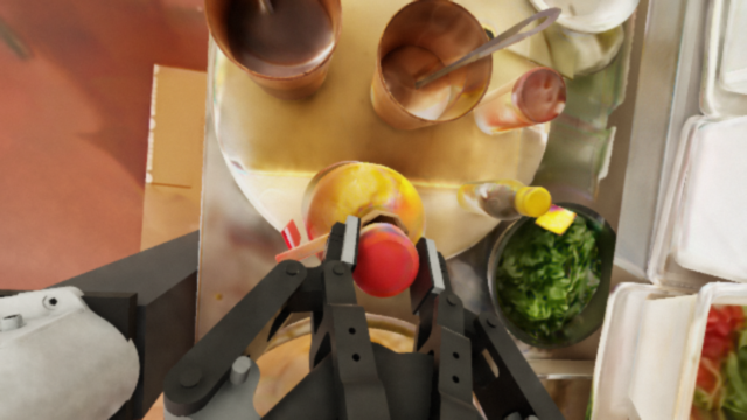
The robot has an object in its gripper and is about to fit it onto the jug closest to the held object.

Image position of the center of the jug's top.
(384, 237)
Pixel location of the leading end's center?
(379, 252)
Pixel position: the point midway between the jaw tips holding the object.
(385, 246)
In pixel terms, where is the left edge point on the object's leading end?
(348, 253)
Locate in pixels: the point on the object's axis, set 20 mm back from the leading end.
(385, 265)
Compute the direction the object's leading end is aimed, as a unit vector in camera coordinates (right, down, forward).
[-0.13, -0.20, 0.97]
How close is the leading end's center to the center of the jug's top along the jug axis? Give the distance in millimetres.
Unclear when looking along the axis: about 0 to 10 mm. A side view would settle it.
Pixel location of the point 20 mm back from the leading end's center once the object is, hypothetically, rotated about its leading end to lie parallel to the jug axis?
(387, 261)
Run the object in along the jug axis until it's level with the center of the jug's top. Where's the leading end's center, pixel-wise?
(378, 251)
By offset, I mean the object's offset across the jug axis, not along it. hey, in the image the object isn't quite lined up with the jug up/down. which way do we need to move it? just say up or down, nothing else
up
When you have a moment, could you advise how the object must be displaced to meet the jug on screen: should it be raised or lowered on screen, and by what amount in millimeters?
Raised, 7.8 mm
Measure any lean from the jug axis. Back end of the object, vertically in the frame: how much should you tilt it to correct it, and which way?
6.8°, up
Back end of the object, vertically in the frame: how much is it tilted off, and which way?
6.8°, down
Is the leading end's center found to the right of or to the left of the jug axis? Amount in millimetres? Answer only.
Left, 3.6 mm
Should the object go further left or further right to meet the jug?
right
